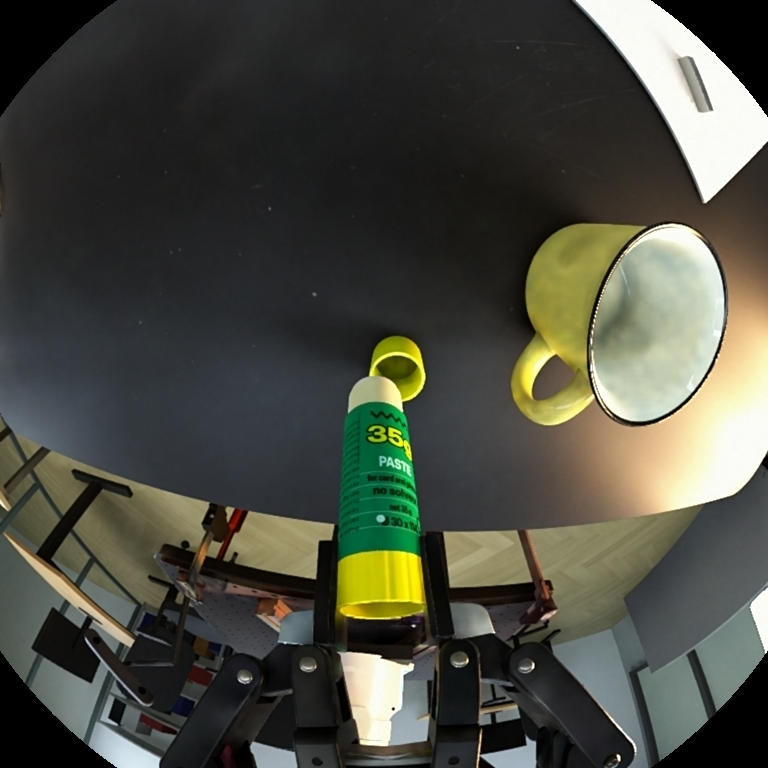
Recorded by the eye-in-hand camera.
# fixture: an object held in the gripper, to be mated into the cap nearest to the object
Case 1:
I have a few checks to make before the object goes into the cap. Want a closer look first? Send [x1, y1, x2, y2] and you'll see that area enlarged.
[270, 350, 520, 600]
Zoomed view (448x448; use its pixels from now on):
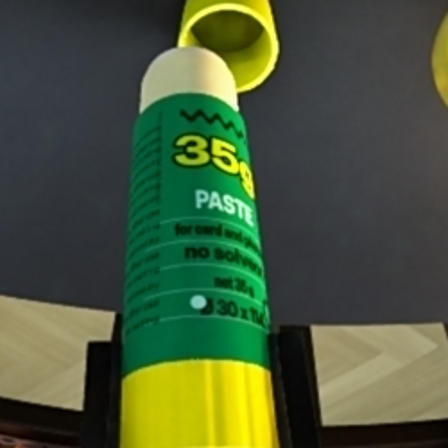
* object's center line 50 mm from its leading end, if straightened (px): (175, 186)
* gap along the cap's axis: 8.8 mm
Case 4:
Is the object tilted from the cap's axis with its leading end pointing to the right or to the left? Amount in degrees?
left, 4°
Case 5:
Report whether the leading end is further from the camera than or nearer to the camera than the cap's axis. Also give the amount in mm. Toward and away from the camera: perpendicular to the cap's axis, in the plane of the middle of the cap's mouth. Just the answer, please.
further, 5.7 mm
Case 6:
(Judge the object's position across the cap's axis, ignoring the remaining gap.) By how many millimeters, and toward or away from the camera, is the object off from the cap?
5.7 mm away from the camera.
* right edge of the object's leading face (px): (229, 78)
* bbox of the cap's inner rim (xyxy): [182, 8, 272, 89]
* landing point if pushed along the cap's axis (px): (189, 64)
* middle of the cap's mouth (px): (227, 50)
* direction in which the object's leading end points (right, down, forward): [-0.04, -0.61, 0.79]
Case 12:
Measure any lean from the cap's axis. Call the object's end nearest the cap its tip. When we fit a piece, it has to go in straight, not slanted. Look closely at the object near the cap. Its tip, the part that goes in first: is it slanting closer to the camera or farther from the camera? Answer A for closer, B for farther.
A
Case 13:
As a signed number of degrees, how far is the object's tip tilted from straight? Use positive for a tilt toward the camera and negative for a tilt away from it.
+10°
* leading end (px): (187, 78)
